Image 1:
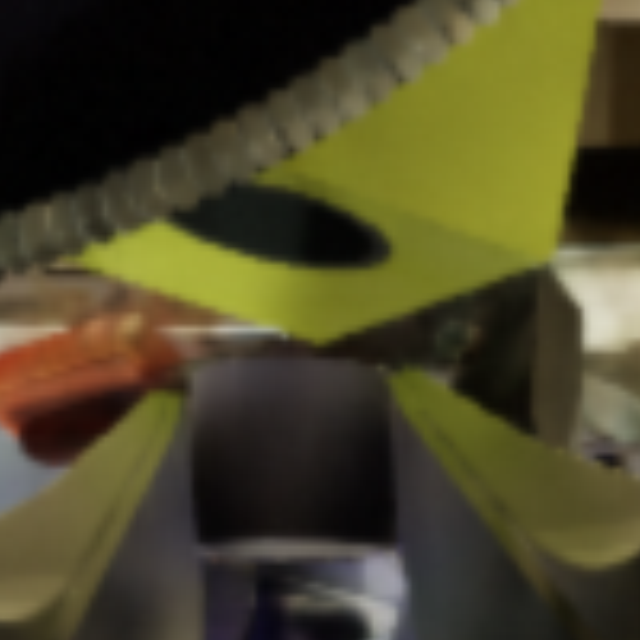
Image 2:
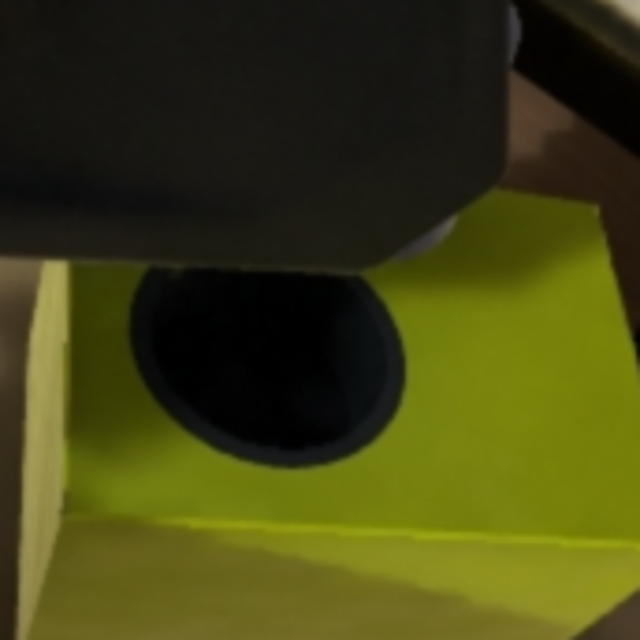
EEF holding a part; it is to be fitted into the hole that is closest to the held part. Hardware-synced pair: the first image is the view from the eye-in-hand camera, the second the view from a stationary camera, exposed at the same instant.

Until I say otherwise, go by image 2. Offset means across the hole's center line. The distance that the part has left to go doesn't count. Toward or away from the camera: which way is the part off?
Away from the camera
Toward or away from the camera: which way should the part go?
Toward the camera
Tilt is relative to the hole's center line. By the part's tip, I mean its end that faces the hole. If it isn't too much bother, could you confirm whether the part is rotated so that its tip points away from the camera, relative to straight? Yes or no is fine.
No
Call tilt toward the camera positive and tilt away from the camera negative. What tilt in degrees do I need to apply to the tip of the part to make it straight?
-9°
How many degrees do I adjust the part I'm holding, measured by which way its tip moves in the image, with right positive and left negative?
-8°
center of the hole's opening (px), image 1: (267, 225)
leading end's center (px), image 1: (294, 379)
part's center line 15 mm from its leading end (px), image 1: (292, 552)
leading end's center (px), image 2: (335, 180)
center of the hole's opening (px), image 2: (271, 341)
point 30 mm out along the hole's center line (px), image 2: (415, 45)
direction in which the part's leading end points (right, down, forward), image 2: [-0.22, 0.67, 0.71]
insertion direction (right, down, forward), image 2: [-0.31, 0.50, 0.81]
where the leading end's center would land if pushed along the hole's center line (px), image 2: (289, 278)
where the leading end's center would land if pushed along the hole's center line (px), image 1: (324, 251)
